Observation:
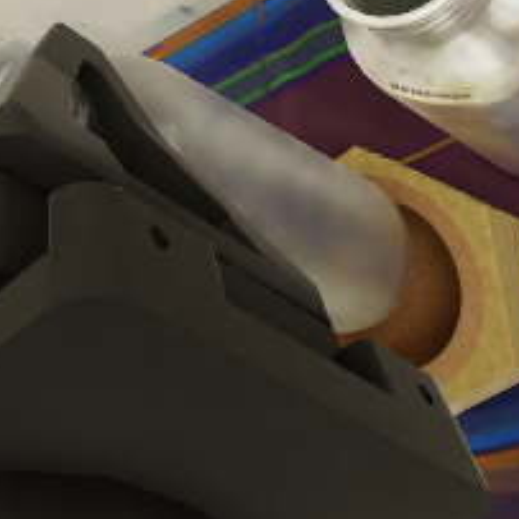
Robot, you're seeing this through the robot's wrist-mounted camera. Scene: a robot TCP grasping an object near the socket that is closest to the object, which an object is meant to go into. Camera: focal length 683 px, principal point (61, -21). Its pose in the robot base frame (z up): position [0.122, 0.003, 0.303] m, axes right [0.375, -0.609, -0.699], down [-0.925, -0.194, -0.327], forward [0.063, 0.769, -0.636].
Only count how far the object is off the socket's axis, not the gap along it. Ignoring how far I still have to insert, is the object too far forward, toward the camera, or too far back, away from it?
It's too far back.
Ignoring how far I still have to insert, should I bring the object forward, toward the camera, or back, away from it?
I should bring it forward.
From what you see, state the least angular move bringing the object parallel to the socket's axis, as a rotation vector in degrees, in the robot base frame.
[7, -5, 0]
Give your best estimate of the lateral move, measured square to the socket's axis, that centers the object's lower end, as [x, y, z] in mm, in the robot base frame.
[-4.7, -9.8, 0.0]
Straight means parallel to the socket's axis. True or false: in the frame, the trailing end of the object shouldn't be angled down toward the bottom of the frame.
False
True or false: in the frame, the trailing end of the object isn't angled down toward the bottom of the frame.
True
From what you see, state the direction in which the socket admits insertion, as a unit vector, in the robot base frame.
[0.00, 0.00, -1.00]
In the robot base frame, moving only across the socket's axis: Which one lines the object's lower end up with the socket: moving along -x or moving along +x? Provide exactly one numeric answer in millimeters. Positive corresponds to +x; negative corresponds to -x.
-4.7
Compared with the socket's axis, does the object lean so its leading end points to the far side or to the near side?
Near side
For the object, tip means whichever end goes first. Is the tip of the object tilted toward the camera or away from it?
toward
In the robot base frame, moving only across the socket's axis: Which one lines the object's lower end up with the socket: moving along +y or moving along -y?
-y
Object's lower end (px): (336, 249)
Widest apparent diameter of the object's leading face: 159 px
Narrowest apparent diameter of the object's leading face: 141 px
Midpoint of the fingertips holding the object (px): (32, 80)
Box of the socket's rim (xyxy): [292, 193, 461, 374]
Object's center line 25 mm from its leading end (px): (296, 232)
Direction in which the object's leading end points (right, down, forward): [0.74, 0.43, 0.52]
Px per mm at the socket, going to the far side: 3.0
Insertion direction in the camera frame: [0.70, 0.33, 0.64]
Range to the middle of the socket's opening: 27.8 cm
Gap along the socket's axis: 9.3 mm
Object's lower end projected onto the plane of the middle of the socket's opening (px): (348, 251)
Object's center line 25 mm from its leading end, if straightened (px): (302, 244)
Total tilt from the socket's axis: 9°
